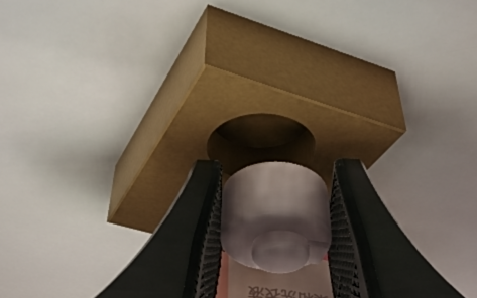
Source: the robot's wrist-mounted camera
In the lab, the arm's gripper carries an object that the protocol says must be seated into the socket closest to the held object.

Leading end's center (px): [274, 191]
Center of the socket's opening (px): [261, 149]
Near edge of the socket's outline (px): [259, 113]
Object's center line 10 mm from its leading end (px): [275, 227]
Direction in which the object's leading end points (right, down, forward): [0.02, -0.73, 0.69]
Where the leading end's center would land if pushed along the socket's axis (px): [273, 160]
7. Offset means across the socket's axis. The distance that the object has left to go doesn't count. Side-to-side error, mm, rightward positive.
3 mm
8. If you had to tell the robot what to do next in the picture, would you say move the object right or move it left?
I'd say move it left.
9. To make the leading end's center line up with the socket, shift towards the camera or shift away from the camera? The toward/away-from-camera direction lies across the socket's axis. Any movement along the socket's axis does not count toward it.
Towards
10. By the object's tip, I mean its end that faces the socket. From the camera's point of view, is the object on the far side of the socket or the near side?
The far side
